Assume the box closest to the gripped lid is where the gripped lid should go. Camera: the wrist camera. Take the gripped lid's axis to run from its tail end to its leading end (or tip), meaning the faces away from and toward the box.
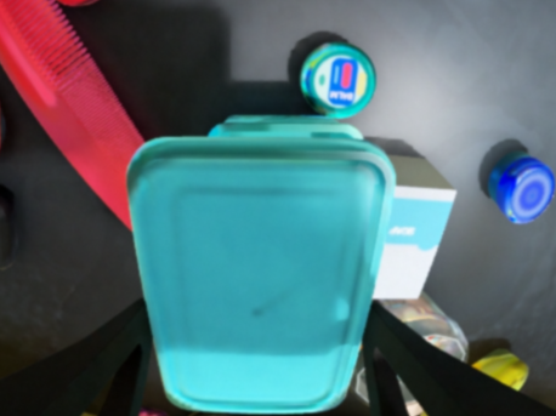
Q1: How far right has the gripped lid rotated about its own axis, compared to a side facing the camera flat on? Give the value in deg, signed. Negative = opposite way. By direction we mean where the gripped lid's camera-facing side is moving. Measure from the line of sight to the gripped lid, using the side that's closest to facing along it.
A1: 1

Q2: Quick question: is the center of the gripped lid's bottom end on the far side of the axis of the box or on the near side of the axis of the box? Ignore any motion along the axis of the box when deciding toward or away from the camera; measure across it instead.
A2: near side

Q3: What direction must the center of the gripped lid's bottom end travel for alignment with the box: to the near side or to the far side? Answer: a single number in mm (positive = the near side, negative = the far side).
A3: -17

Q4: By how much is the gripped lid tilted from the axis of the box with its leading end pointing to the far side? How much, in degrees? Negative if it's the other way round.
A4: 1
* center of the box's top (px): (282, 234)
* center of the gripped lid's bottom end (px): (258, 304)
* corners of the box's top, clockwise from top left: (203, 122), (367, 124), (339, 316), (214, 316)
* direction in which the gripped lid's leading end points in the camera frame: [0.03, -0.41, 0.91]
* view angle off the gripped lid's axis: 42°
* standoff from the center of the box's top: 65 mm
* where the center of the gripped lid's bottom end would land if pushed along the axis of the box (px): (257, 204)
